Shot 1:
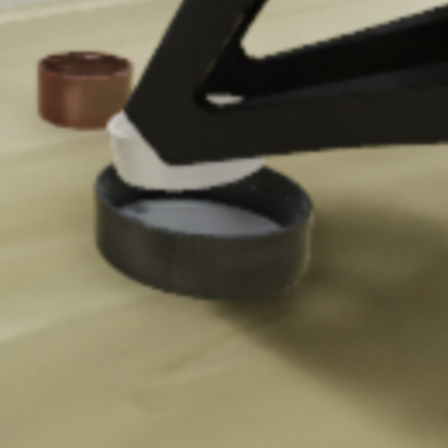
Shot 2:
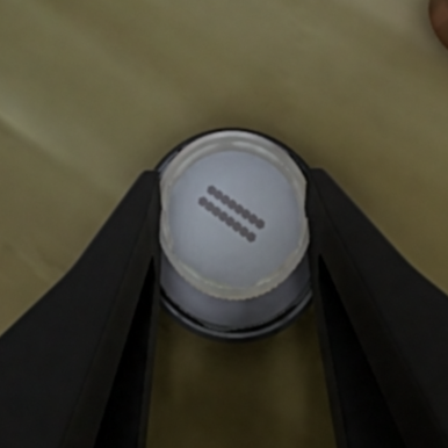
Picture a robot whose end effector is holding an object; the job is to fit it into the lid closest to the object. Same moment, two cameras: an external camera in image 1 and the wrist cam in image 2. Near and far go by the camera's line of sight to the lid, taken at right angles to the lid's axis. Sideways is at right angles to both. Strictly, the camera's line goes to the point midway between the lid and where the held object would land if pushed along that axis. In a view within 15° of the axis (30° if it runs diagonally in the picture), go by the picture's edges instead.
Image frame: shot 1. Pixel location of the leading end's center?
(189, 164)
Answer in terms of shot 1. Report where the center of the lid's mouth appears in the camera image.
(198, 189)
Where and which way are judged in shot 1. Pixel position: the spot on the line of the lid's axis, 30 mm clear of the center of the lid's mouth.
(204, 55)
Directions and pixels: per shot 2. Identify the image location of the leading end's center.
(232, 218)
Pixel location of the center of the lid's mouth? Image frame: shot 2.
(233, 229)
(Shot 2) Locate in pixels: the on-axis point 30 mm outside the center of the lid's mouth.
(237, 233)
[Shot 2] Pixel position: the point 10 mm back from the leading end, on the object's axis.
(233, 208)
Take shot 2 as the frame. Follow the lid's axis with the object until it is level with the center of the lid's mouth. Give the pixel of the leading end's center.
(232, 218)
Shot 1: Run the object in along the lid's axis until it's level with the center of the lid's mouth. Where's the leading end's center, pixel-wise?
(188, 188)
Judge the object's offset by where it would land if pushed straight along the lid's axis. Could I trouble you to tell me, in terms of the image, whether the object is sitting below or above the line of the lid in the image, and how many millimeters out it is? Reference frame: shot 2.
Above, 2.1 mm
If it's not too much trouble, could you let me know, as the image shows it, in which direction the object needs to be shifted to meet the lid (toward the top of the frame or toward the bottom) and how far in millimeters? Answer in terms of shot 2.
Toward the bottom of the frame, 2.1 mm
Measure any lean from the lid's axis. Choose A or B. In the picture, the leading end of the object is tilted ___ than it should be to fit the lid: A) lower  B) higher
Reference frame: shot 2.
A
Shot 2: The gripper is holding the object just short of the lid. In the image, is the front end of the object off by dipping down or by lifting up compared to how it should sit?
down
